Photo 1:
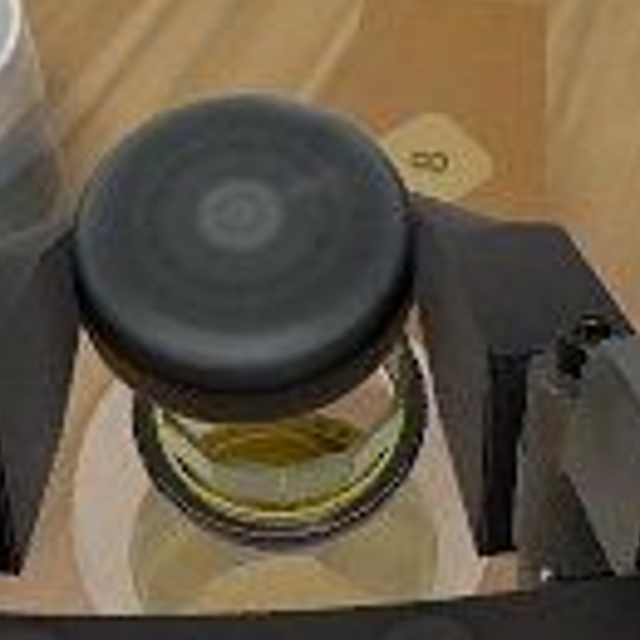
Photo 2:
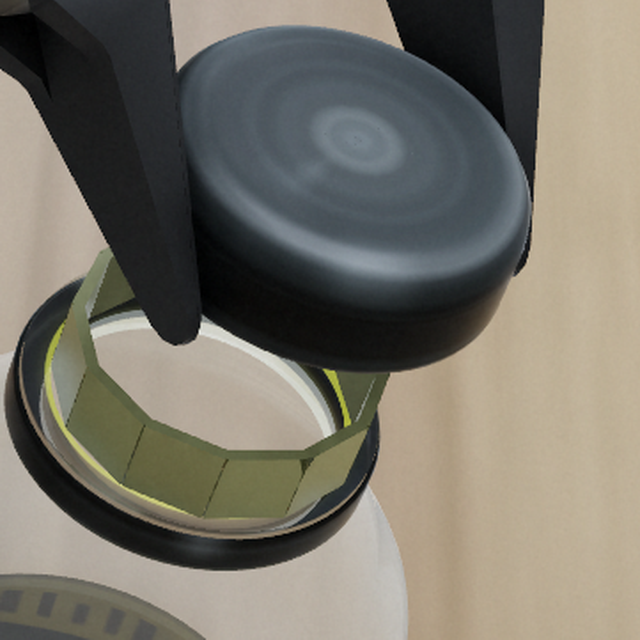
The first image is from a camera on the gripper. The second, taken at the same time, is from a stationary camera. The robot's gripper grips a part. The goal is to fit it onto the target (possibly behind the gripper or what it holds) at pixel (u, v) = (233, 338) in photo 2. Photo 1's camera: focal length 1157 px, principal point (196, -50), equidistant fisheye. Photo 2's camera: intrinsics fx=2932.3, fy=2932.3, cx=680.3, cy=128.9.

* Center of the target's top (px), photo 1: (279, 355)
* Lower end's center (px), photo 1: (246, 275)
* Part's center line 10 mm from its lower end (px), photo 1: (241, 230)
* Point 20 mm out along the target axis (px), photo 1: (277, 278)
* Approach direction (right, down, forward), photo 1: [0.07, 0.74, 0.67]
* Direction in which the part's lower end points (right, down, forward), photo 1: [0.08, 0.74, 0.67]
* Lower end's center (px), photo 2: (318, 231)
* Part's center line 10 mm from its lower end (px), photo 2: (347, 163)
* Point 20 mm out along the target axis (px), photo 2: (285, 208)
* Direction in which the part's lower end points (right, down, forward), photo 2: [-0.38, 0.72, 0.59]
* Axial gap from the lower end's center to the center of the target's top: 18 mm
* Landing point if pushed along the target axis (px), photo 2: (271, 345)
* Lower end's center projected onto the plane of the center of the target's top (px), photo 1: (250, 344)
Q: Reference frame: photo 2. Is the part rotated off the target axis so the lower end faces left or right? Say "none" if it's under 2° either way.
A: none
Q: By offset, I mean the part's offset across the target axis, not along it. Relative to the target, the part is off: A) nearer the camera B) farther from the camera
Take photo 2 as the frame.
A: B
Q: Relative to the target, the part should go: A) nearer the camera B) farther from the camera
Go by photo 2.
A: A
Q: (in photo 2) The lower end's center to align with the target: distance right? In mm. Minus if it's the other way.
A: -4
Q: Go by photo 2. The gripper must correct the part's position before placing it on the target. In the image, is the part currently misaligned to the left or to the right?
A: To the right
